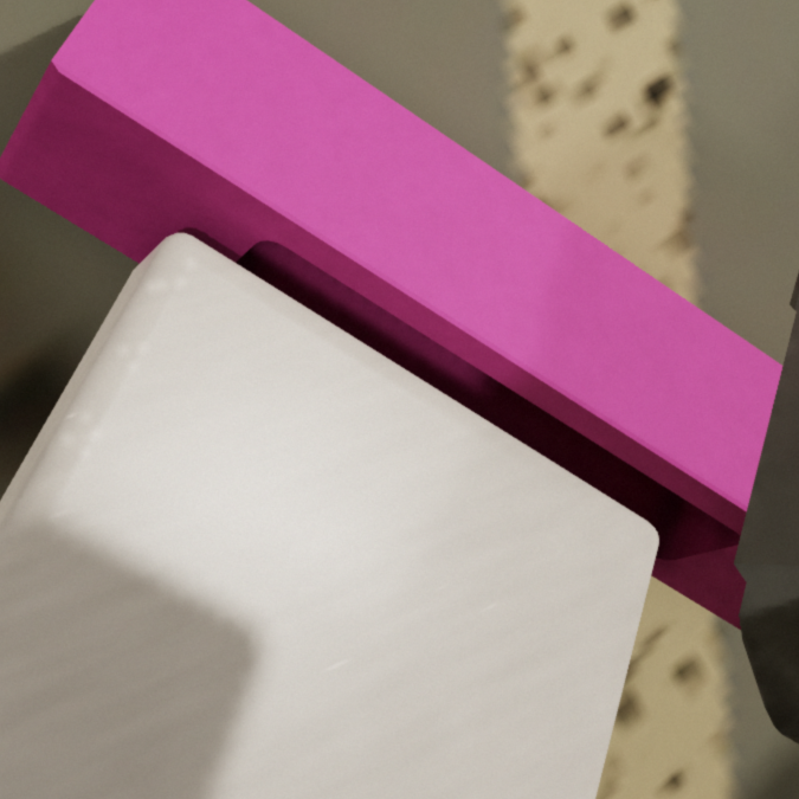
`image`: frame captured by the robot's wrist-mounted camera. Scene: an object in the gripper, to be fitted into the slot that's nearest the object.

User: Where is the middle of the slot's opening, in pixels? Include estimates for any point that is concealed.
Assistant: (483, 414)

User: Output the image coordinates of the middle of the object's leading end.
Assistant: (407, 395)

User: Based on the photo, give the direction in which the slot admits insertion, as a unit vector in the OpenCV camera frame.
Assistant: [0.33, -0.74, 0.58]

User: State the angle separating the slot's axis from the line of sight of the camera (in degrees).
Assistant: 62

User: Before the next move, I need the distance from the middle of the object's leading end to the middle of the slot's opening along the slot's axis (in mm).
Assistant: 3

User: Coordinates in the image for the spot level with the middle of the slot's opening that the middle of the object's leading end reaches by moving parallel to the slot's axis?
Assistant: (414, 378)

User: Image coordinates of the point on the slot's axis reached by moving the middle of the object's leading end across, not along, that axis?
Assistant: (477, 432)

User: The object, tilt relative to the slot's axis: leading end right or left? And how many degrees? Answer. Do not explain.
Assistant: 2 deg right

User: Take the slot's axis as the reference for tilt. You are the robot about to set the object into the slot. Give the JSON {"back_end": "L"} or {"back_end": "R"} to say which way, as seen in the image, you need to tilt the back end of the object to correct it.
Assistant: {"back_end": "R"}

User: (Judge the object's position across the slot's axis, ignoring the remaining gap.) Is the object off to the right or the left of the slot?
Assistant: It's off to the left.

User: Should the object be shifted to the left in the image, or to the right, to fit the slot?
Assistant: It should be shifted to the right.

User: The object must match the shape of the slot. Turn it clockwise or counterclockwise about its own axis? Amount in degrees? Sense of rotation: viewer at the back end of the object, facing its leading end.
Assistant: 1 deg counterclockwise

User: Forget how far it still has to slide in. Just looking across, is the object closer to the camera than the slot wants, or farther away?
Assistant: closer

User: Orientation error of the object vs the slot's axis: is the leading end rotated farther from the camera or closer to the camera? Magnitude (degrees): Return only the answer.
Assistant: 4 deg closer
